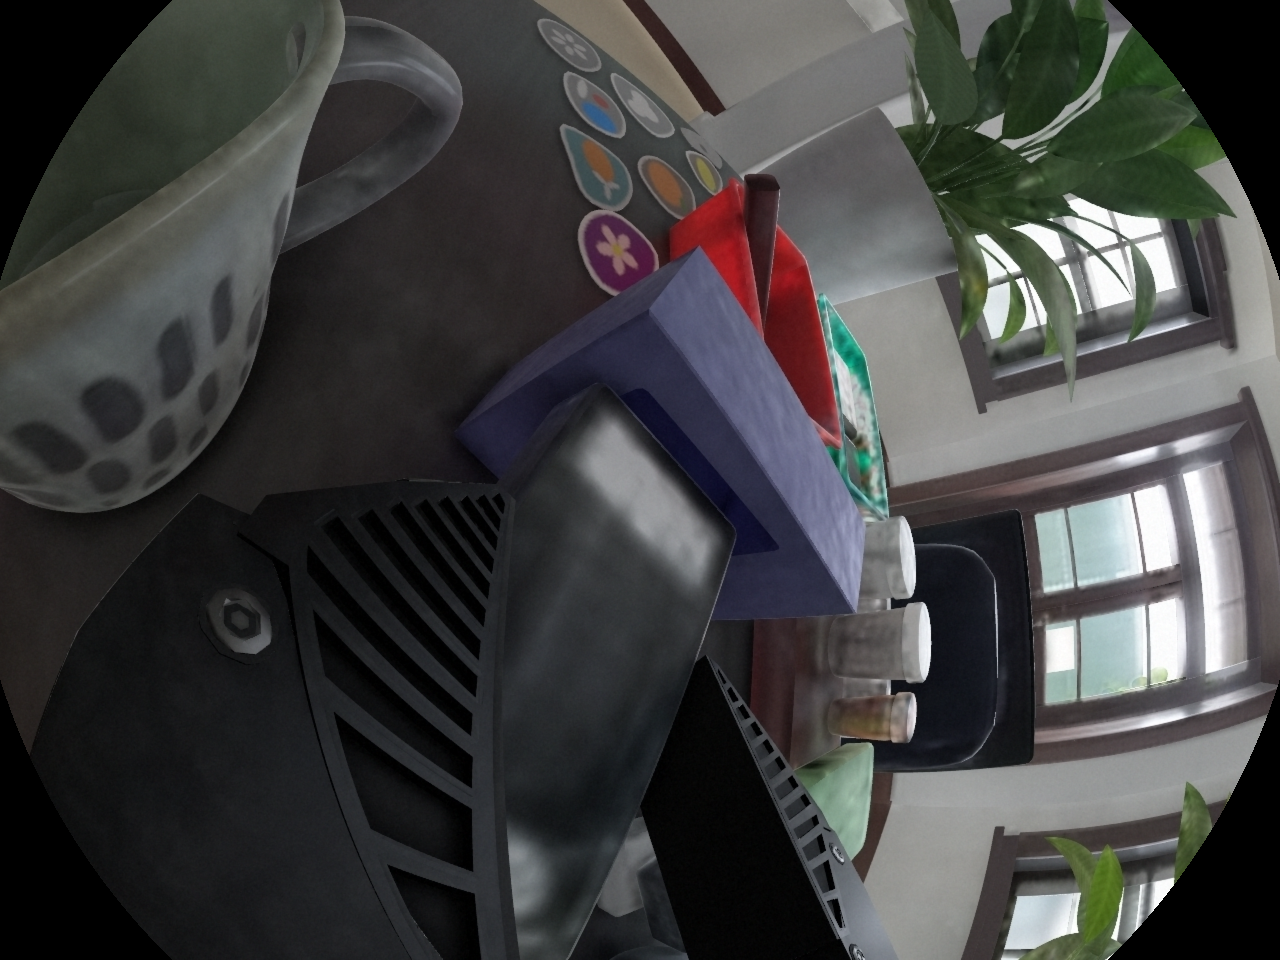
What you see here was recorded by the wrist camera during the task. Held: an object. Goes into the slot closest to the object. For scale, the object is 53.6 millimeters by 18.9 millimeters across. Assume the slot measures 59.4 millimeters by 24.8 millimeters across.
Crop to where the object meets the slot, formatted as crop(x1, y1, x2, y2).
crop(310, 170, 1010, 870)
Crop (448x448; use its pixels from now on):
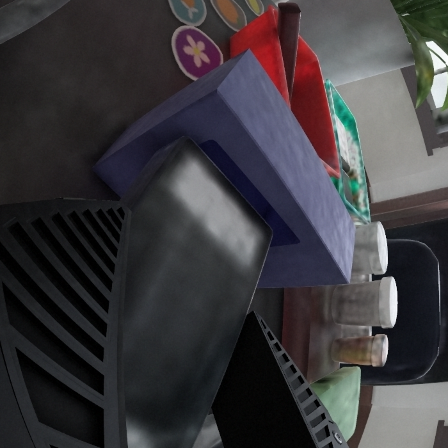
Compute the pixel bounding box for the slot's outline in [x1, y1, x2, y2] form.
[175, 141, 297, 248]
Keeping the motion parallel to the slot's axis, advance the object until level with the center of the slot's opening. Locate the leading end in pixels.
(221, 187)
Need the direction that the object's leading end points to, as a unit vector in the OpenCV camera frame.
[0.36, -0.71, 0.60]
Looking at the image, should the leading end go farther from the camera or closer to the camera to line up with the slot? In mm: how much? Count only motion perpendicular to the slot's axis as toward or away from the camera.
4 mm farther
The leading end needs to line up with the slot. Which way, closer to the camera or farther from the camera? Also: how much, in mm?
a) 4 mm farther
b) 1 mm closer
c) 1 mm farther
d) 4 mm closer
a
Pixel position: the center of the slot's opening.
(241, 202)
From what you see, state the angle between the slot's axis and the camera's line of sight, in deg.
52
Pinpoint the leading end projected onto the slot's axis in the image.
(239, 205)
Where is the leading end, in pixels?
(219, 190)
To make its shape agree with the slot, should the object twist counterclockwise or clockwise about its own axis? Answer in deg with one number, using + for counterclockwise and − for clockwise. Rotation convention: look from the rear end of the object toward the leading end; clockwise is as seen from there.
-1
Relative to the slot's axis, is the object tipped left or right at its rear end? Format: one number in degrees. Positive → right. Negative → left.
0
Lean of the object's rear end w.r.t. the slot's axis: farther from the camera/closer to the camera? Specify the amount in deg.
1° closer
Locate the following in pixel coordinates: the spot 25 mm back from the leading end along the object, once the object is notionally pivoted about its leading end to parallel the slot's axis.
(194, 244)
